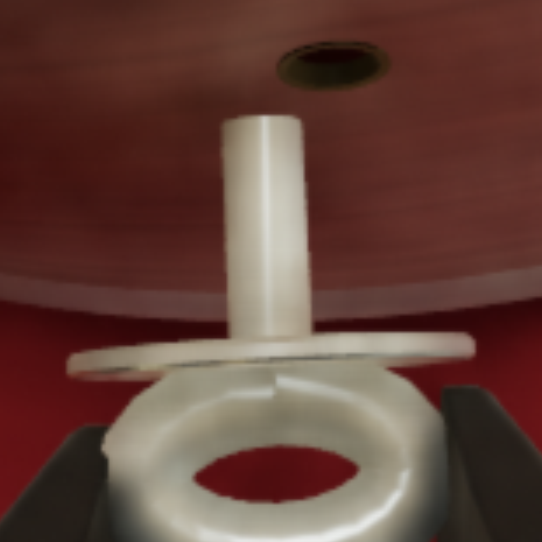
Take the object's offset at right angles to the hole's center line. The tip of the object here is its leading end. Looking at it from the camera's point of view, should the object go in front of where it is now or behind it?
front
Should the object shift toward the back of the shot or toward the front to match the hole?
Toward the front
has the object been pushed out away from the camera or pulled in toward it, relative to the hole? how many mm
pushed out away from the camera, 2 mm
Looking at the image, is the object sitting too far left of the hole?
Yes
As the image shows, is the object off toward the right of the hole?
No
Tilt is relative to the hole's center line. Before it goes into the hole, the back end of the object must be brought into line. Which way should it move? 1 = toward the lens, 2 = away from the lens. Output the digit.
1
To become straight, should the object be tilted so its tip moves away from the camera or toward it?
It should be tilted so its tip moves away from the camera.
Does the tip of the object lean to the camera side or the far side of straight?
It leans to the camera side, by 12°.
